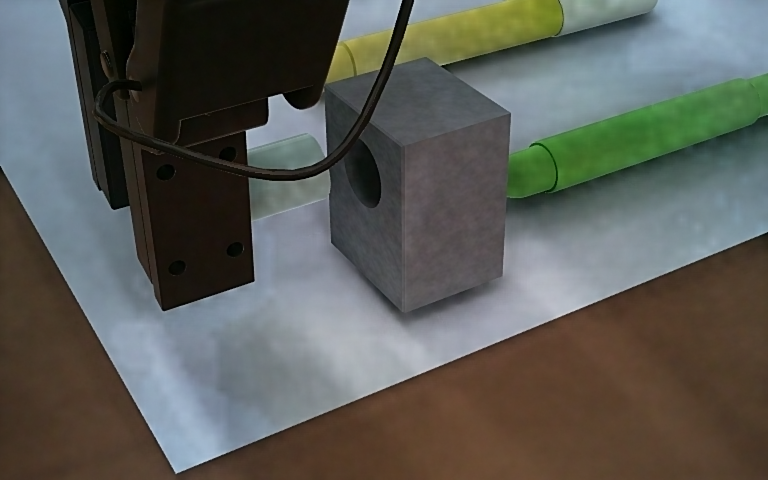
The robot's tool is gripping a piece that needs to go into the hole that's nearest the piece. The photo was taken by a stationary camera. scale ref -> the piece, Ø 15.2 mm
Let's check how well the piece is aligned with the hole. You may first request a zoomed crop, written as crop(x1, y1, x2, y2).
crop(240, 30, 460, 250)
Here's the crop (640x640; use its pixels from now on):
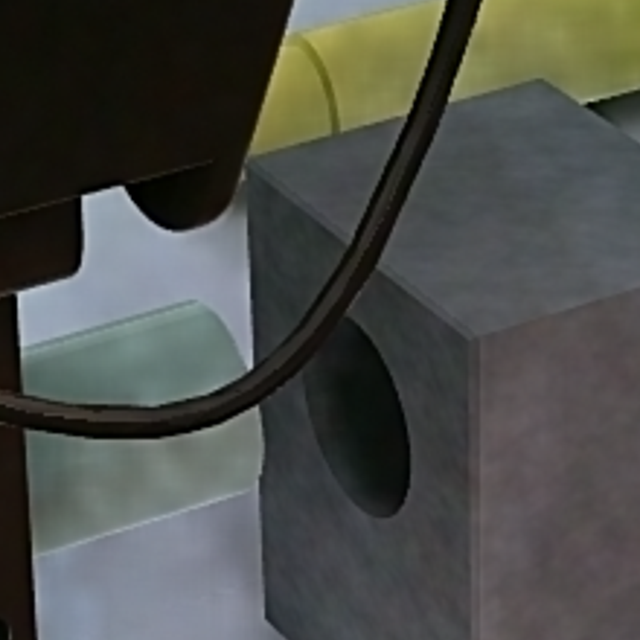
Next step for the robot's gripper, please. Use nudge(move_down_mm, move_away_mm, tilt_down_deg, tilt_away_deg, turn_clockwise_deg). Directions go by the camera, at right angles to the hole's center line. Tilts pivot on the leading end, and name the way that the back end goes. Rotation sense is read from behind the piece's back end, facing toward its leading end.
nudge(4.5, -0.1, 0, -3, 0)
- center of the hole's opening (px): [355, 415]
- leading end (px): [221, 395]
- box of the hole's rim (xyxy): [302, 310, 410, 517]
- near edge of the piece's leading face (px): [254, 384]
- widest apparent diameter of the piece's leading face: 200 px
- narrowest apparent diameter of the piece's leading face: 67 px
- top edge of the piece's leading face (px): [191, 299]
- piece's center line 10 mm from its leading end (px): [100, 431]
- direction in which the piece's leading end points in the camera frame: [0.88, -0.29, 0.37]
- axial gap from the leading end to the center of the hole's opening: 10.2 mm
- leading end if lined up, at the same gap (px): [239, 451]
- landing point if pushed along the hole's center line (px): [337, 360]
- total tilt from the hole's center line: 3°
